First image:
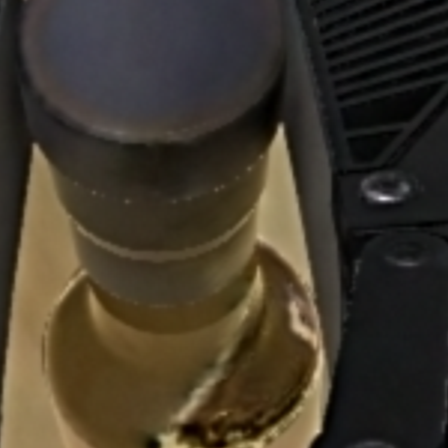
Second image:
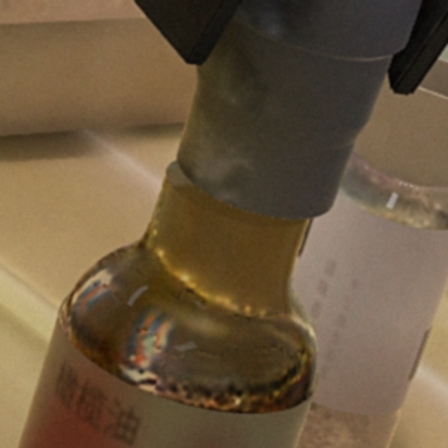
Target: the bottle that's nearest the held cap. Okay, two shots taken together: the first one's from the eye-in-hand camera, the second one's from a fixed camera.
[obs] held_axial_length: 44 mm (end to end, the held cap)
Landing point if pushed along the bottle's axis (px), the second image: [248, 200]
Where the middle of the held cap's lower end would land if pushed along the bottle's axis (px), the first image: [165, 239]

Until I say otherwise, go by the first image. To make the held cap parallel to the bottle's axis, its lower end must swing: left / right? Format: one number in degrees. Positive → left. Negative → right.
-0.9
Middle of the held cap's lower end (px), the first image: [164, 227]
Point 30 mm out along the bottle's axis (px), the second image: [292, 25]
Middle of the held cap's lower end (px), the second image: [254, 180]
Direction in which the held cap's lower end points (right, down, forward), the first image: [0.07, 0.71, 0.70]
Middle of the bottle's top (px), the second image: [239, 191]

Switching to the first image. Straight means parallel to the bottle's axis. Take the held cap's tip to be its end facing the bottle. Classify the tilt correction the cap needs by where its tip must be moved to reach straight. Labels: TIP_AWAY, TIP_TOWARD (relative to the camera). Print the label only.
TIP_AWAY
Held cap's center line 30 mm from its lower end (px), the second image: [308, 14]
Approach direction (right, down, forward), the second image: [-0.29, 0.87, 0.40]
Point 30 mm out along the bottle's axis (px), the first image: [158, 144]
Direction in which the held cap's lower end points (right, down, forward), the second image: [-0.29, 0.86, 0.43]

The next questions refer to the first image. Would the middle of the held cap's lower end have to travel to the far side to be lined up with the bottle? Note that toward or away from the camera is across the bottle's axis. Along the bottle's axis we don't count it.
No

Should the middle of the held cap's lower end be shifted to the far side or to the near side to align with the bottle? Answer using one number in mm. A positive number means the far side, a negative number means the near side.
-3
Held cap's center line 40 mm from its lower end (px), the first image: [148, 54]
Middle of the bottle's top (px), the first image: [171, 257]

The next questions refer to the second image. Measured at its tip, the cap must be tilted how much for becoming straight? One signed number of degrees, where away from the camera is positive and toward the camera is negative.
-1.8°

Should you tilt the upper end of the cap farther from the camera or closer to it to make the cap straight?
farther
